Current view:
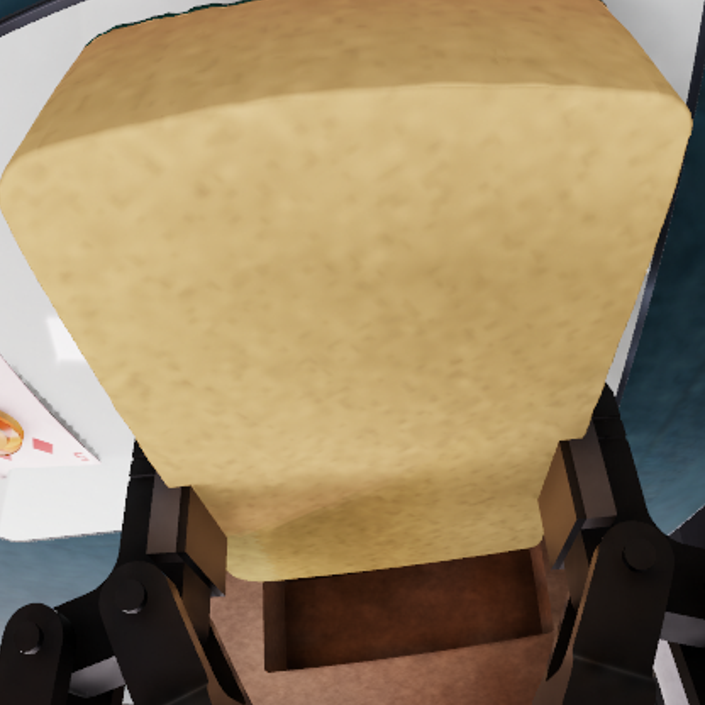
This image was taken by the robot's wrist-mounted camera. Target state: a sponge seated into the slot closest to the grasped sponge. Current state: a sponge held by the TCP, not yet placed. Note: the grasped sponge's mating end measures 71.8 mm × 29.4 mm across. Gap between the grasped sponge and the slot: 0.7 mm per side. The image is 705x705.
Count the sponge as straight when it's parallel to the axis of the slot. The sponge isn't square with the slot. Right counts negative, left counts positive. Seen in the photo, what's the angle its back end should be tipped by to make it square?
4.5°

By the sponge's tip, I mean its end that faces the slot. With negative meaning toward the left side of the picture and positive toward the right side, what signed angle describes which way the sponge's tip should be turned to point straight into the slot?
+4.5°

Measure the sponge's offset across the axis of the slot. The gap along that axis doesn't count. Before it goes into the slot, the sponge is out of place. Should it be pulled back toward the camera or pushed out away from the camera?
Pulled back

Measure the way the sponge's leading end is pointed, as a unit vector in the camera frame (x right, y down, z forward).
[0.00, 0.46, 0.89]

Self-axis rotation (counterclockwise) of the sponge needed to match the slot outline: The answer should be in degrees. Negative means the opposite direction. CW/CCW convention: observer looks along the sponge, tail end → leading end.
-0.1

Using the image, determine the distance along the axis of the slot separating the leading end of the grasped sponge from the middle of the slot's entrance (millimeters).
16

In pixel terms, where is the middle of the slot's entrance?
(403,595)

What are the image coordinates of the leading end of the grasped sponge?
(385,510)

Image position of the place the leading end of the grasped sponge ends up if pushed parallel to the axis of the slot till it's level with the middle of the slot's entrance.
(393,536)

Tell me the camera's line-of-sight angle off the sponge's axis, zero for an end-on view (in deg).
25.0
